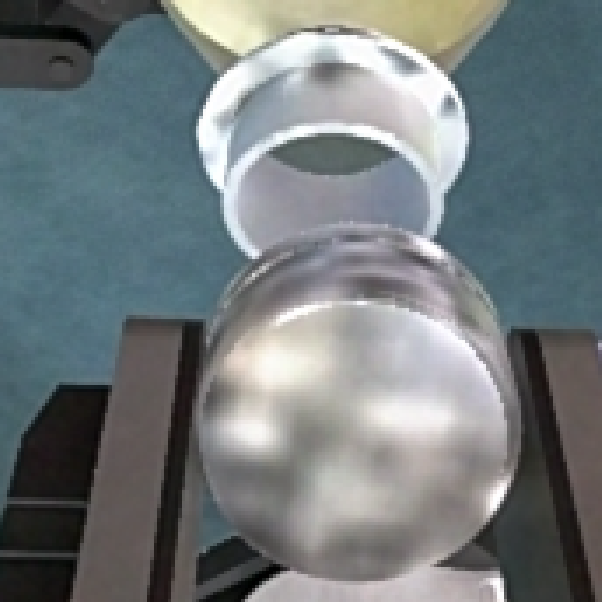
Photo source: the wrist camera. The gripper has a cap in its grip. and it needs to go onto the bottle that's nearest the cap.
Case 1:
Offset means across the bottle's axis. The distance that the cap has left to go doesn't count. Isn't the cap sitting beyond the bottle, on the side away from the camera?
No

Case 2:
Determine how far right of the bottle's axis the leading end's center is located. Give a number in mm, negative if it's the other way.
1.9

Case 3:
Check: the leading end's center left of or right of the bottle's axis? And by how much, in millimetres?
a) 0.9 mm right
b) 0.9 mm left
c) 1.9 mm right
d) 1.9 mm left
c

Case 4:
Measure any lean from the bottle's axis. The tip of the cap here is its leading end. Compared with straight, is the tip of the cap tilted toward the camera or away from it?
The tip is tilted 24.1° away from the camera.

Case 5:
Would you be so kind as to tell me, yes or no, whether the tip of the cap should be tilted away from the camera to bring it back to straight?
No

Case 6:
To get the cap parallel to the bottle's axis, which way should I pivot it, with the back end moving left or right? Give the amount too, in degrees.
1.4° left

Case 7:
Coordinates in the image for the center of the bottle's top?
(332,208)

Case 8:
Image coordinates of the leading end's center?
(354,365)

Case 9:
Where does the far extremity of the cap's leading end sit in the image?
(357,504)

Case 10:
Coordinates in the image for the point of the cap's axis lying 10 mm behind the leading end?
(359,425)

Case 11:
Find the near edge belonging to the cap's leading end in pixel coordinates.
(350,221)

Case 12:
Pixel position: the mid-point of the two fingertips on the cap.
(355,450)

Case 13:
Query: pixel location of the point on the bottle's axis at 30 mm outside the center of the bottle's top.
(334,450)

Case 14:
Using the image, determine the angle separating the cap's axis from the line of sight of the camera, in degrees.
28.2

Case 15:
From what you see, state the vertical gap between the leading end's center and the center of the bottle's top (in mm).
24.0

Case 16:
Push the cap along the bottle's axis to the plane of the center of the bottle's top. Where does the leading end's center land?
(349,182)
